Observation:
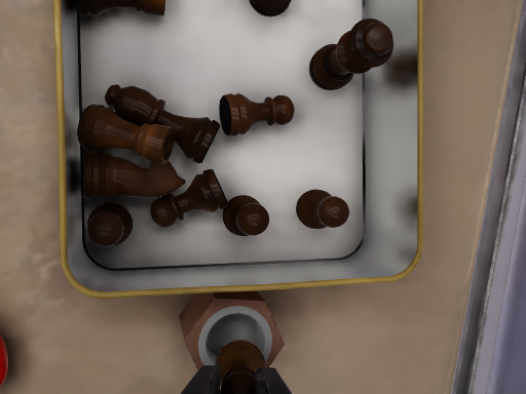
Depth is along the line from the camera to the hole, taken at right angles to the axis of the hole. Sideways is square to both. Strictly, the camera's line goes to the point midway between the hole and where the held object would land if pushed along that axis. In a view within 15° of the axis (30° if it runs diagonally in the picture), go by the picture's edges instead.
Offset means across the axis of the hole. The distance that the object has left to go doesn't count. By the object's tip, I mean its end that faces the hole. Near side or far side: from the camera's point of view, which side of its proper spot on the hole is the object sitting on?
Far side

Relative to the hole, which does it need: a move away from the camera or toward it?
toward

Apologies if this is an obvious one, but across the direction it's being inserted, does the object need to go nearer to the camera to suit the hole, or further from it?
nearer

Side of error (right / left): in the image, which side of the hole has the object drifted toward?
Left

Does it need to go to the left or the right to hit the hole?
right

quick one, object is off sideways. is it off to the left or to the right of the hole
to the left

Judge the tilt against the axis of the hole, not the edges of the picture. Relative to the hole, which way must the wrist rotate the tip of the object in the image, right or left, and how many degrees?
Left, 9 degrees
